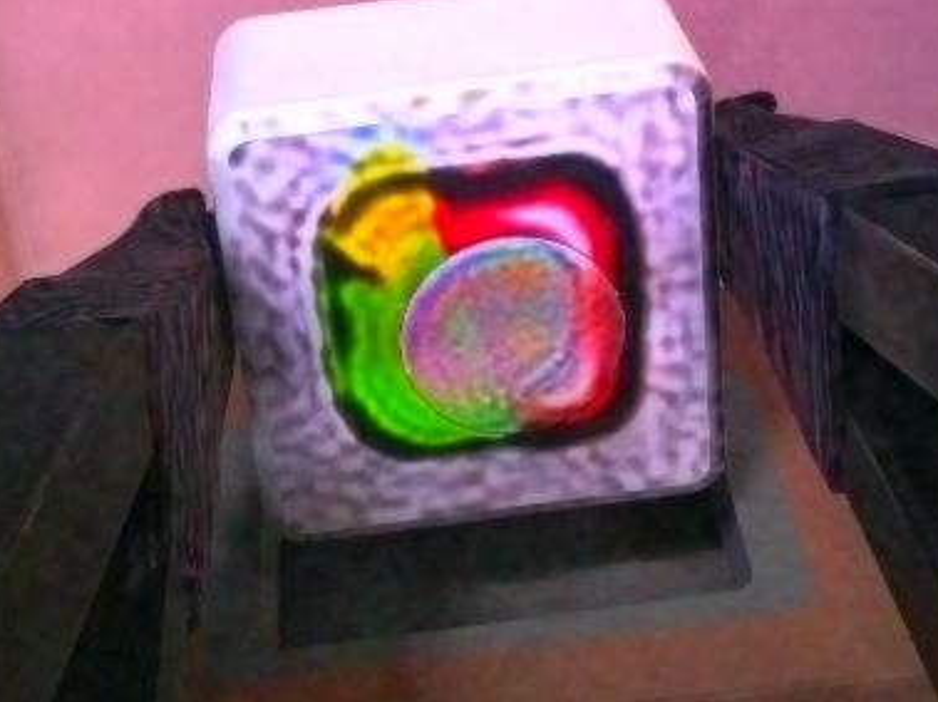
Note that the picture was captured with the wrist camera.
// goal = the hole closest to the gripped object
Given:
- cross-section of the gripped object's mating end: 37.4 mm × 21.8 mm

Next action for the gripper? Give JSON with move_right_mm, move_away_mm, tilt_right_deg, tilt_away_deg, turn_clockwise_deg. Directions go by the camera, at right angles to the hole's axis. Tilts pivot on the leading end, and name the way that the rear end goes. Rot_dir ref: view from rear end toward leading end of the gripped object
{"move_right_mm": 0.0, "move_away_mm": -3.5, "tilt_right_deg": -1, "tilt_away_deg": -10, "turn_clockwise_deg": 2}
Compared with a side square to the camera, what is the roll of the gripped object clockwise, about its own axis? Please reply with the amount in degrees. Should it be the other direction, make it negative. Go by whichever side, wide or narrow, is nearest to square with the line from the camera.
-2.8
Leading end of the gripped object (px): (488,455)
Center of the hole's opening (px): (495,513)
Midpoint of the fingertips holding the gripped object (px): (460,184)
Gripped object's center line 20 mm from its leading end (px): (468,244)
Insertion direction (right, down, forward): [0.09, 0.85, 0.51]
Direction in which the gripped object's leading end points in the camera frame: [0.09, 0.93, 0.36]
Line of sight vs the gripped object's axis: 57.5 degrees
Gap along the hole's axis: 3.4 mm
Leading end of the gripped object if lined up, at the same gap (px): (491,483)
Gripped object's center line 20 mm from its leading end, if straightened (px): (467,266)
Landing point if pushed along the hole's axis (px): (492,485)
